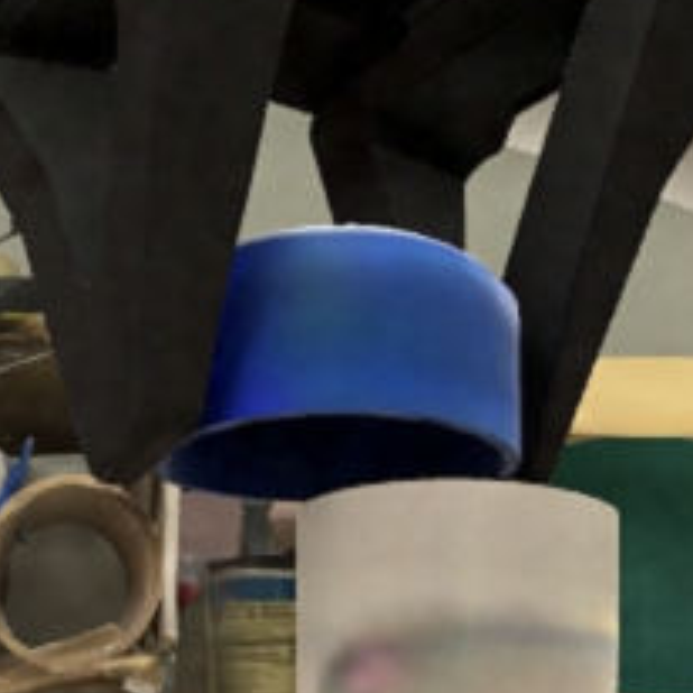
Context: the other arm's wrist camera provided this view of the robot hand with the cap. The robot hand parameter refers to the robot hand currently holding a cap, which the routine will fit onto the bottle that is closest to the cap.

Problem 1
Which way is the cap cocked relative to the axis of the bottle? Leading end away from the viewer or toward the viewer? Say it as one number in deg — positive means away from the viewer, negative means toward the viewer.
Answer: -1
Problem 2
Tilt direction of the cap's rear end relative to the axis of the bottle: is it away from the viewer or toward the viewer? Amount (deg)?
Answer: 1 degree away
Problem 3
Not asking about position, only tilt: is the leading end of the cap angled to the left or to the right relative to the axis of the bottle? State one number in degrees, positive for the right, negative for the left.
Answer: 0
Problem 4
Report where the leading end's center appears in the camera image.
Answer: [335, 466]
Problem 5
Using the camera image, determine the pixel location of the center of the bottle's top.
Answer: [457, 514]
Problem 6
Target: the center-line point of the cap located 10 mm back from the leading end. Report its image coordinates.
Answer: [338, 353]
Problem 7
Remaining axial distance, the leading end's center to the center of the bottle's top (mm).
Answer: 4.4 mm
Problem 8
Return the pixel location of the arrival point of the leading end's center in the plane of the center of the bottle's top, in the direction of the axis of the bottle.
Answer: [335, 519]
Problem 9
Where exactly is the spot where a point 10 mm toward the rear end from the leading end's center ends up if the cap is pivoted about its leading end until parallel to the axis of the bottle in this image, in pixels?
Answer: [337, 352]
